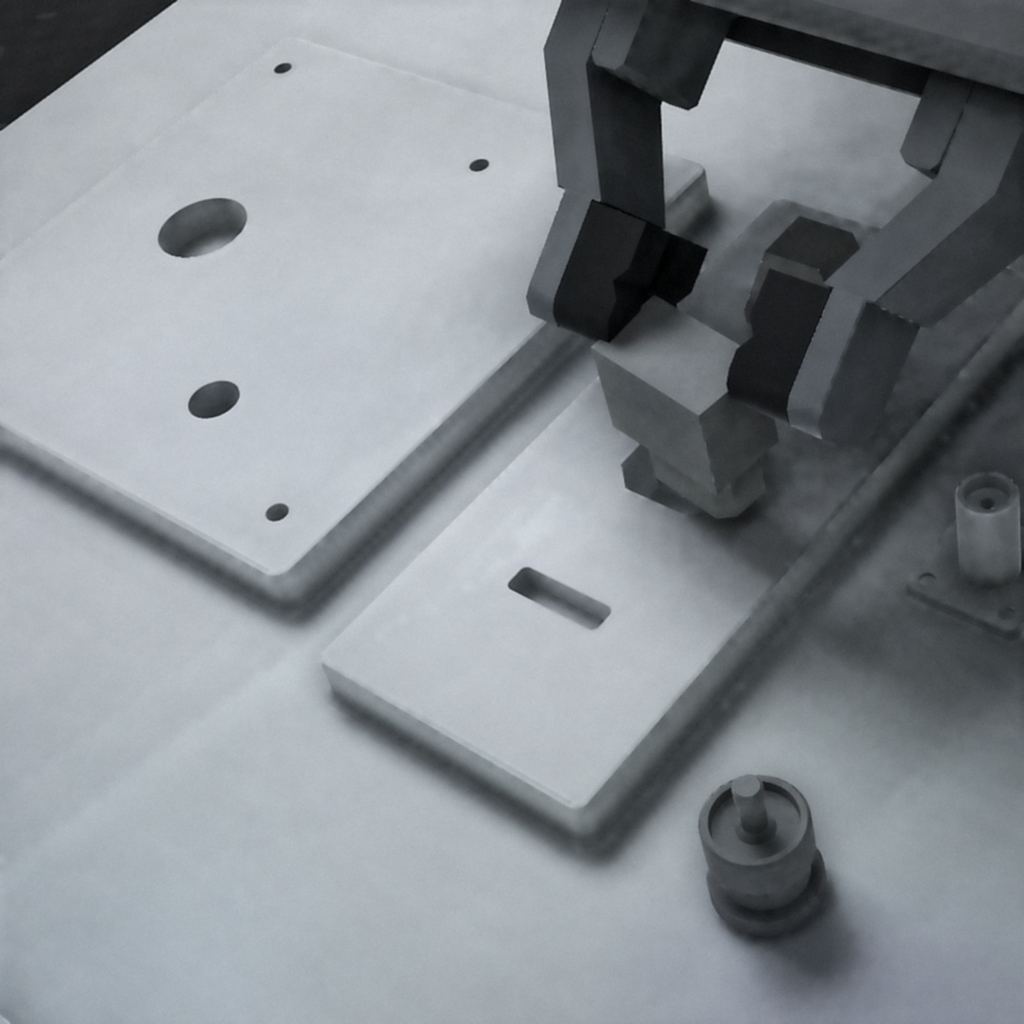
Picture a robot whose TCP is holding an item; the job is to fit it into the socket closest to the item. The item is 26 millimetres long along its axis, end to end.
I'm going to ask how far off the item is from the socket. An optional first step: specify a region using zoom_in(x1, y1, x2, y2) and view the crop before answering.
zoom_in(520, 260, 870, 610)
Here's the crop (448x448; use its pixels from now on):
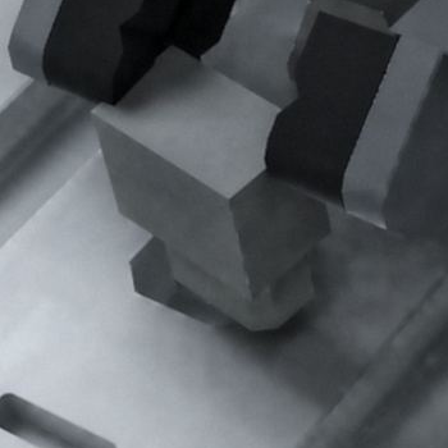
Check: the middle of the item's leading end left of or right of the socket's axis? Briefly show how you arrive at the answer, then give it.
Lower end at (237, 282), socket at (199, 280)
Gap along the axis ≈ 4.4 mm
Pushed straight in, it lands at (242, 309)
Its miss has a component of 36.2 px right
Scale that way ≈ 8.78 px/mm
Offset = 36.2 / 8.78 = 4.1 mm
=> right
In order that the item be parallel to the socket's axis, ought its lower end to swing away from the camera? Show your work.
Lower end at (237, 282)
20 mm back along its center line: (209, 160)
If it were straight, that would be at (211, 152)
The difference has a component of 7.0 px toward the camera
At about 6.35 px/mm, that's 7.0 / 6.35 = 1.1 mm
Its top leans asin(1.1 / 20) = 3° that way, so its lower end points away from the camera
=> no
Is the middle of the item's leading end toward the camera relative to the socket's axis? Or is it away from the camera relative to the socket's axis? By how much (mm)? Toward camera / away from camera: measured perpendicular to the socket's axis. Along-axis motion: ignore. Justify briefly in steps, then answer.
Lower end at (237, 282), socket at (199, 280)
Gap along the axis ≈ 4.4 mm
Pushed straight in, it lands at (242, 309)
Its miss has a component of 36.8 px toward the camera
Scale that way ≈ 6.24 px/mm
Offset = 36.8 / 6.24 = 5.9 mm
=> toward, 5.9 mm
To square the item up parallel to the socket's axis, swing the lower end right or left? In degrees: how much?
left, 1°
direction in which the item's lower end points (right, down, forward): [0.23, 0.63, 0.74]
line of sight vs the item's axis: 41°
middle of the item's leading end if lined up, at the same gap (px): (194, 253)
